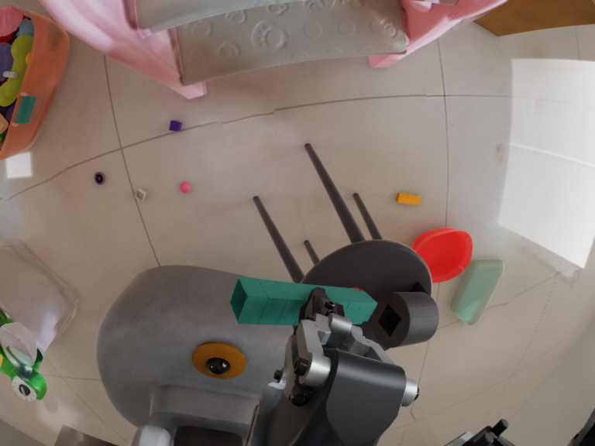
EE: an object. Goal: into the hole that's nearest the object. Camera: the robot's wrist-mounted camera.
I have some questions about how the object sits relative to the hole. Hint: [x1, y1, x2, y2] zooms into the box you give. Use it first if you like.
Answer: [310, 240, 420, 350]
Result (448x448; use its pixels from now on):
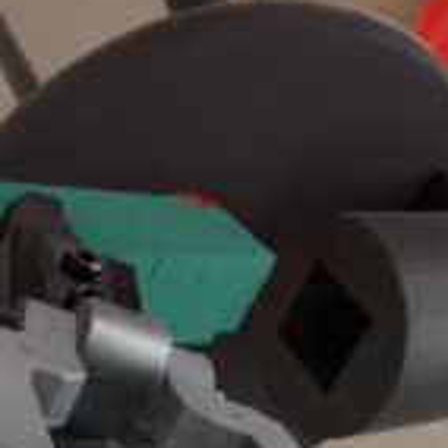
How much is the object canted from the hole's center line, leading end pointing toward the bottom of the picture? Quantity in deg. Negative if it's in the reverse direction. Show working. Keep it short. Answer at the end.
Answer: Leading end at (228, 269)
20 mm back along its center line: (159, 268)
If it were straight, that would be at (148, 270)
The difference has a component of 1.6 px toward the top of the picture
At about 5.15 px/mm, that's 1.6 / 5.15 = 0.3 mm
Its back end leans asin(0.3 / 20) = 1° that way, so its leading end points toward the bottom of the picture
Answer: 1
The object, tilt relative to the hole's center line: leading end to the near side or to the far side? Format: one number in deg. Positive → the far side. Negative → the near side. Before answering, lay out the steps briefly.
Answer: If it were straight, the object would be seen about 51° from end-on
It's seen about 42° from end-on
Its back end leans 51 - 42 = 9° to the near side, so its leading end points to the far side
Answer: 9
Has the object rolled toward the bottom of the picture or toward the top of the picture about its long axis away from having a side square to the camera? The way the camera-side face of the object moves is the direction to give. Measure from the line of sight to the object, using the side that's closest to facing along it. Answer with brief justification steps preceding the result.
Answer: Across its leading end, its midline runs from (208, 306) to (249, 231)
Square to the camera, that would run from (227, 315) to (230, 224)
So it's rolled about 35° toward the bottom of the picture
Answer: Down
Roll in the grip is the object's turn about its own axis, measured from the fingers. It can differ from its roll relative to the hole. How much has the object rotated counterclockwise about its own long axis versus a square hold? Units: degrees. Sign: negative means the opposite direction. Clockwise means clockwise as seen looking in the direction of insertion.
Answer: 1
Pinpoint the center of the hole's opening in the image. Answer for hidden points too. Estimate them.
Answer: (322, 326)
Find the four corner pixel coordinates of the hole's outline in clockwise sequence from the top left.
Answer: (317, 258), (372, 319), (326, 395), (276, 332)
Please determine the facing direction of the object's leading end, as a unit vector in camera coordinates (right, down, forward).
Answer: [0.82, 0.21, 0.53]
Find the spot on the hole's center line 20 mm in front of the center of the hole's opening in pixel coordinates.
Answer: (251, 331)
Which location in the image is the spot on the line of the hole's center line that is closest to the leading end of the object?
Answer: (229, 333)
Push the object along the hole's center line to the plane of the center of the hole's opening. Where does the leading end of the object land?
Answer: (321, 267)
